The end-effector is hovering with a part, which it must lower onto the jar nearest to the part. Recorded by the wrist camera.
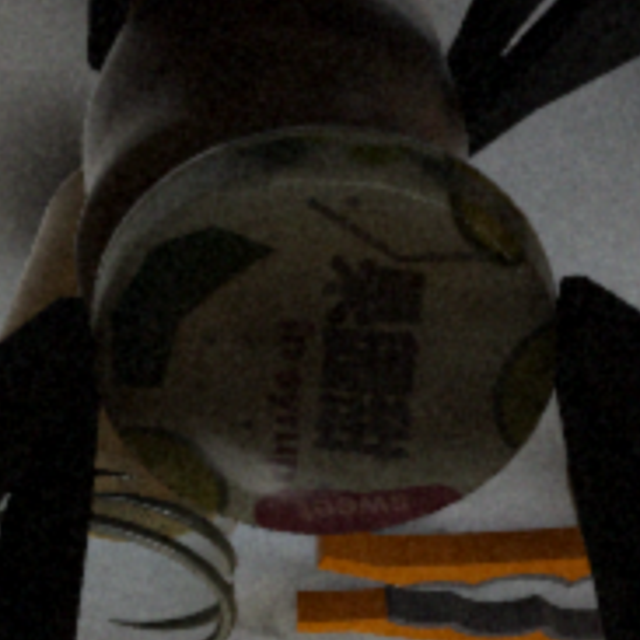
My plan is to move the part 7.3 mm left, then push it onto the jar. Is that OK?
No. Swing the part's rear end 7° to the far side, pivoting on its leading end. Then make that move, and slide it straight on.
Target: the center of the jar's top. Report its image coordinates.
(268, 301)
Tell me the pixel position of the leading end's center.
(325, 333)
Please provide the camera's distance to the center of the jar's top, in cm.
12.8 cm
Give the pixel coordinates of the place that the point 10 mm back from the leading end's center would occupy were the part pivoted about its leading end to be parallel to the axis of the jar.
(327, 388)
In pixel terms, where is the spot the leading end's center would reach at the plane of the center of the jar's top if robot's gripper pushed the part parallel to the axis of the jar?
(324, 303)
